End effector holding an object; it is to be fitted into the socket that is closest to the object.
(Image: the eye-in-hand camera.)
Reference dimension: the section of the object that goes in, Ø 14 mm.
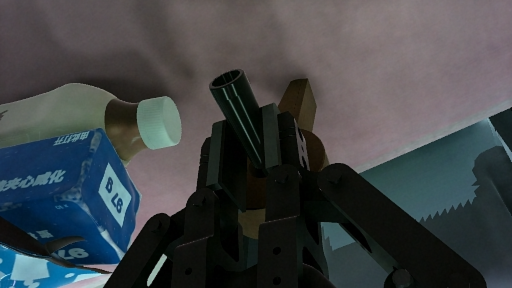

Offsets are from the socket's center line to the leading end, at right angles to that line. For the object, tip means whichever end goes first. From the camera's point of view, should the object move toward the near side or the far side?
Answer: Toward the far side.
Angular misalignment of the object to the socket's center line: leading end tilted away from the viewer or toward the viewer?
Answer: Toward
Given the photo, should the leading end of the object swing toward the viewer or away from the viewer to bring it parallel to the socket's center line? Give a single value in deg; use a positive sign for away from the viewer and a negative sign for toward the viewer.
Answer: 5.5
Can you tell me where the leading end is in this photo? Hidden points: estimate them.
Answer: (265, 160)
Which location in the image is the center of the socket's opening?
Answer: (266, 164)
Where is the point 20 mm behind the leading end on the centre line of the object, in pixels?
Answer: (248, 124)
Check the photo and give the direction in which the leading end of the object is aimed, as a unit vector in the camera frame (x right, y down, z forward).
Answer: [0.39, 0.79, 0.48]
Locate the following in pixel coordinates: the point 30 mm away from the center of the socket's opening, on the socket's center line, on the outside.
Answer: (245, 116)
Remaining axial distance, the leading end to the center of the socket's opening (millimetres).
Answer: 12.7 mm
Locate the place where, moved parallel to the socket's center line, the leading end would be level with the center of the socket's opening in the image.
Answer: (274, 179)
